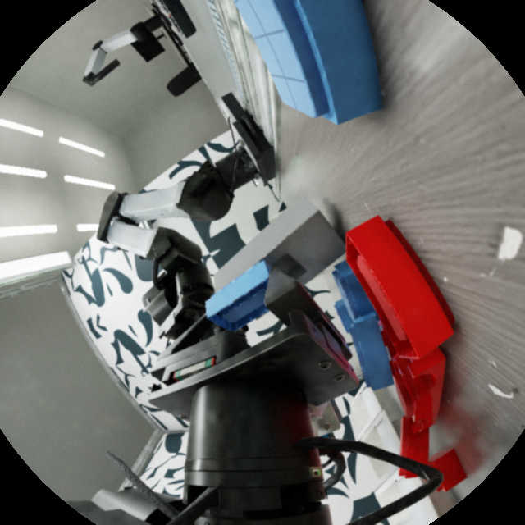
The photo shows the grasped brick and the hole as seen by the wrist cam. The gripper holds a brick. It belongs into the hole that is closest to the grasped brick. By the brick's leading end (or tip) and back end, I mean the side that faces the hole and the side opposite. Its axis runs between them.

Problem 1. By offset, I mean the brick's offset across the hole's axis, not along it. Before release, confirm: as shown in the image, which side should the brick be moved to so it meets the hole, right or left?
Right
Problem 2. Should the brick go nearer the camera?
No
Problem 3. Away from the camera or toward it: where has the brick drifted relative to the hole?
Toward it
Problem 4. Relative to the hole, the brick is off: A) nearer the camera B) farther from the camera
A
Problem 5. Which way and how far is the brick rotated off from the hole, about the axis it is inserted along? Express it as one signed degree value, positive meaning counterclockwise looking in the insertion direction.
-6°
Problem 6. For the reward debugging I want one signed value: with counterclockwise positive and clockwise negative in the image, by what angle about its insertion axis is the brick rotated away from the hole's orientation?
-6°
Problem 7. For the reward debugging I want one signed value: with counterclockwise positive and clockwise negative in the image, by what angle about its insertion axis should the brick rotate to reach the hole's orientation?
6°
